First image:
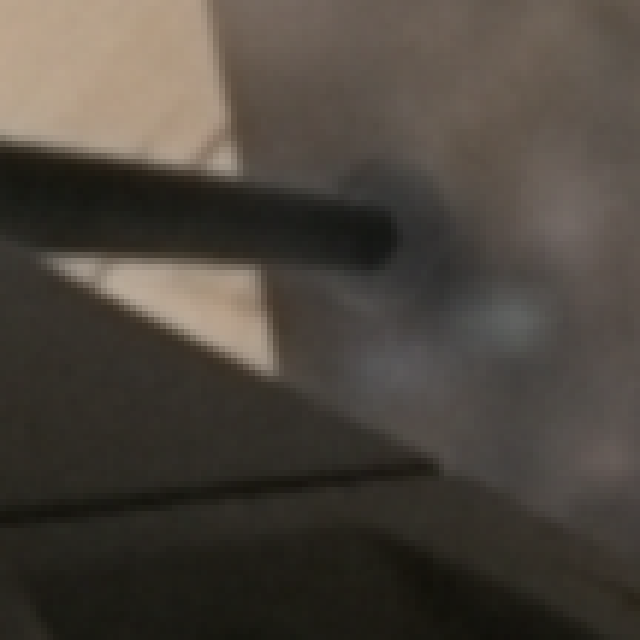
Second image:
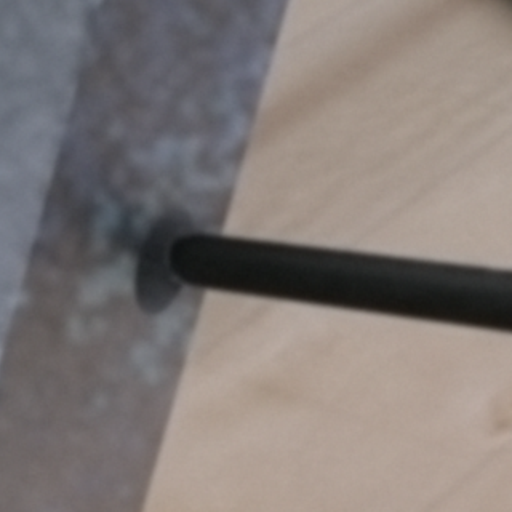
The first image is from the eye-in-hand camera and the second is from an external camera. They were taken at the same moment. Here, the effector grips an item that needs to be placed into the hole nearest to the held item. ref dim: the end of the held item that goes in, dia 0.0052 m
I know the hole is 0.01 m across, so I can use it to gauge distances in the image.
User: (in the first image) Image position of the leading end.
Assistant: (381, 237)
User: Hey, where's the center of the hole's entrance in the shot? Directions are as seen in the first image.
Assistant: (380, 233)
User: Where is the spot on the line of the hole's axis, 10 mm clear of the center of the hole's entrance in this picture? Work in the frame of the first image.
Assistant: (295, 197)
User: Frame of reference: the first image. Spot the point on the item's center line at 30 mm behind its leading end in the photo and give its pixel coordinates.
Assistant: (92, 207)
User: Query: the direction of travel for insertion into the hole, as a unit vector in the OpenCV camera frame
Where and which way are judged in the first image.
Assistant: [0.58, 0.24, 0.78]
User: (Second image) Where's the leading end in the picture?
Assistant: (171, 256)
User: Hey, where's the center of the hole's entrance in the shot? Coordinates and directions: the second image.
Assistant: (165, 261)
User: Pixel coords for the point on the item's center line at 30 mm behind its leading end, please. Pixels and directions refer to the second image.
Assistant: (484, 297)
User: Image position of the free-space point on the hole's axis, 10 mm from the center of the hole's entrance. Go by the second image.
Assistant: (262, 292)
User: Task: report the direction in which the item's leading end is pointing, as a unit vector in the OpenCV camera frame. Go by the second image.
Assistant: [-0.89, -0.13, 0.43]
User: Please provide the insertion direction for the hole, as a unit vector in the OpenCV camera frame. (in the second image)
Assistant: [-0.85, -0.30, 0.44]
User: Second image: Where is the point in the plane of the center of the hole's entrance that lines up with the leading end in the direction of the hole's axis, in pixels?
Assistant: (165, 255)
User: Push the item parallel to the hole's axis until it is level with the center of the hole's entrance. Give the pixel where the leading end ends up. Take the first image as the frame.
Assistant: (385, 239)
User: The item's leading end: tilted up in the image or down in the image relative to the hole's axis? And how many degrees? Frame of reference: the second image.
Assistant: Down, 10 degrees
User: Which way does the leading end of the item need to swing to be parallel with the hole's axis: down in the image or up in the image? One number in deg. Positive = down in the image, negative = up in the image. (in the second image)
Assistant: -10
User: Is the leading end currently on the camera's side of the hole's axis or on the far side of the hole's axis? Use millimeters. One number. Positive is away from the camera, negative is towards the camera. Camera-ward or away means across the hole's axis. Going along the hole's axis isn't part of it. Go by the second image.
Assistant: -0.3
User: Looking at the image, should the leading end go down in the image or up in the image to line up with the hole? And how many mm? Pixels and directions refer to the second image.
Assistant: Down, 0.5 mm
